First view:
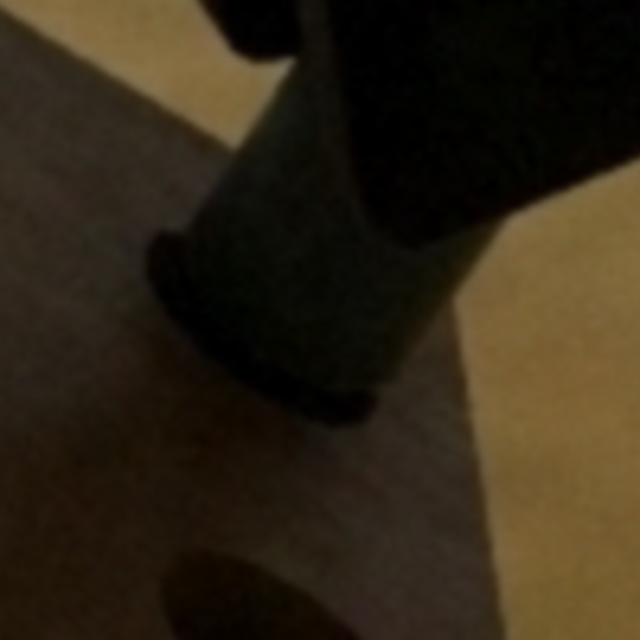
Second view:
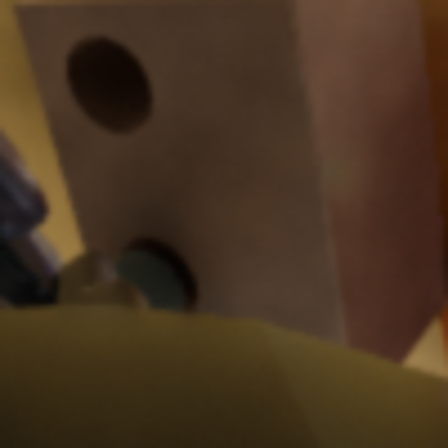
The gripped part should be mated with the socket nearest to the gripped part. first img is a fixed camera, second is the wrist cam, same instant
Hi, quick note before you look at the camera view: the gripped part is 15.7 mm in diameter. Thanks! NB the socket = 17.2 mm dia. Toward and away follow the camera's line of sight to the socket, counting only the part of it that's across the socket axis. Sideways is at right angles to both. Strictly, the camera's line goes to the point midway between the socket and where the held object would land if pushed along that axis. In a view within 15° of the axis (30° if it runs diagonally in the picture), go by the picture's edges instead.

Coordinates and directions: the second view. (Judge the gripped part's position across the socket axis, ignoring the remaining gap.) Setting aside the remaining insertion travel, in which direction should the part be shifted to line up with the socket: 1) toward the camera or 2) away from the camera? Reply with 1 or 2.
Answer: 1
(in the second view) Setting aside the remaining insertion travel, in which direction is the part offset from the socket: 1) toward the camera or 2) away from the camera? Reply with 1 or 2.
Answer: 2
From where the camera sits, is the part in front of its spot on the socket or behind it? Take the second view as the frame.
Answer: behind
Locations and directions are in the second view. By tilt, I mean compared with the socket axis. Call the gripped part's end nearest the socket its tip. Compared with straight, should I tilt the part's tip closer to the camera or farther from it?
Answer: Closer to the camera.
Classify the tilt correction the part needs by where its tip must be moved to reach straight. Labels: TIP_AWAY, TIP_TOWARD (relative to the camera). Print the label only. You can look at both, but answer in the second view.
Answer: TIP_TOWARD
